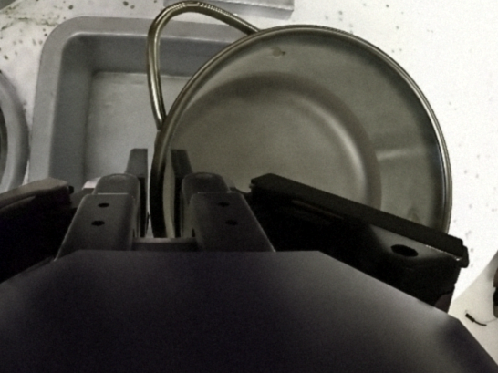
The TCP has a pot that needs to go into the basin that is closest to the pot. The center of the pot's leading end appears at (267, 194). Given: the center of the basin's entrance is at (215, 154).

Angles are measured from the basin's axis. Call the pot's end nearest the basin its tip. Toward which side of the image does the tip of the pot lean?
Left

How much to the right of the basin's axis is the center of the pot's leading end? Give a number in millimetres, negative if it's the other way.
19.1

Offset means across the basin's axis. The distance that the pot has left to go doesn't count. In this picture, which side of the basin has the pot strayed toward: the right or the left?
It has strayed toward the right.

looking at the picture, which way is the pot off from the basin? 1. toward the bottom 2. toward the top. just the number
1

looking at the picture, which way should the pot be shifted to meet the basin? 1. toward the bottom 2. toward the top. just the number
2

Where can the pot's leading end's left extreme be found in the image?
(163, 194)

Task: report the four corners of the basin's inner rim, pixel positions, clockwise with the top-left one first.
(63, 32), (372, 61), (363, 275), (45, 263)

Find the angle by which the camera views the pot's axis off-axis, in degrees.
22

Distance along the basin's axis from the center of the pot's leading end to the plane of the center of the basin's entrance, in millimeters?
Unclear when looking along the axis: roughly 72 to 102 mm. A side view would settle it.

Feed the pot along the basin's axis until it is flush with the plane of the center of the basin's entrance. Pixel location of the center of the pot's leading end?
(244, 193)
